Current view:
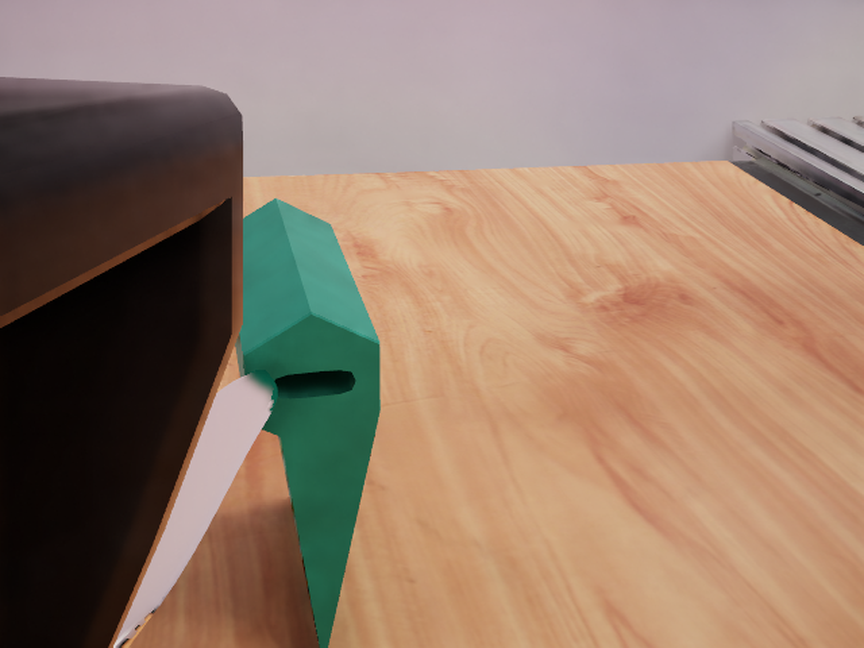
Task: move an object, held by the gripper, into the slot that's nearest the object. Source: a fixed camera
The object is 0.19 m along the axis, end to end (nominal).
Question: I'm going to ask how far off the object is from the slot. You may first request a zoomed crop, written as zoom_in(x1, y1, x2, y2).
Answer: zoom_in(60, 220, 390, 550)
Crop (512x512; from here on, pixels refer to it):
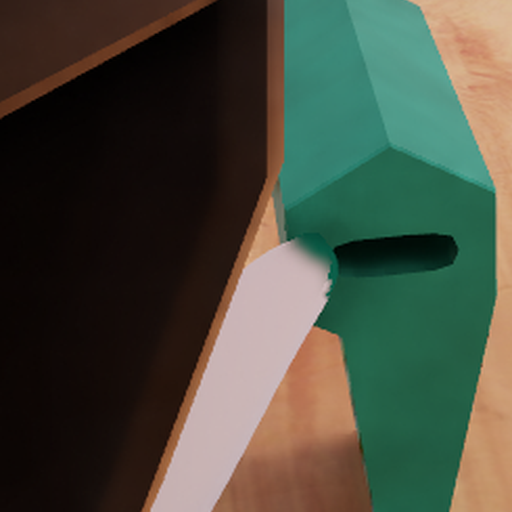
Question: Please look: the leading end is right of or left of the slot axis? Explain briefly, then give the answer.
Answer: Leading end at (312, 236), slot at (394, 255)
Gap along the axis ≈ 1.8 mm
Pushed straight in, it lands at (311, 229)
Its miss has a component of 74.5 px left
Scale that way ≈ 8.94 px/mm
Offset = 74.5 / 8.94 = 8.3 mm
Answer: left
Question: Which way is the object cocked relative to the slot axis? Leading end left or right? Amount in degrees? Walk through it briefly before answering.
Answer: Leading end at (312, 236)
30 mm back along its center line: (243, 341)
If it were straight, that would be at (339, 378)
The difference has a component of 84.7 px left
At about 10.66 px/mm, that's 84.7 / 10.66 = 7.9 mm
Its tail end leans asin(7.9 / 30) = 15° that way, so its leading end points right
Answer: right, 15°
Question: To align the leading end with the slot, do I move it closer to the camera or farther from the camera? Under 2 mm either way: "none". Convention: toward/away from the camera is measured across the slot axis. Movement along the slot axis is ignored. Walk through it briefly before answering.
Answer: Leading end at (312, 236), slot at (394, 255)
Gap along the axis ≈ 1.8 mm
Pushed straight in, it lands at (311, 229)
Its miss has a component of 44.8 px closer to the camera
Scale that way ≈ 7.87 px/mm
Offset = 44.8 / 7.87 = 5.7 mm
Answer: farther
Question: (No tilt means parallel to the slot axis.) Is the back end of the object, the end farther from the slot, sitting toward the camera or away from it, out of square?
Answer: Toward the camera
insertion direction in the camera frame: [-0.22, -0.41, 0.88]
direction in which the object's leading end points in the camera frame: [0.08, -0.29, 0.95]
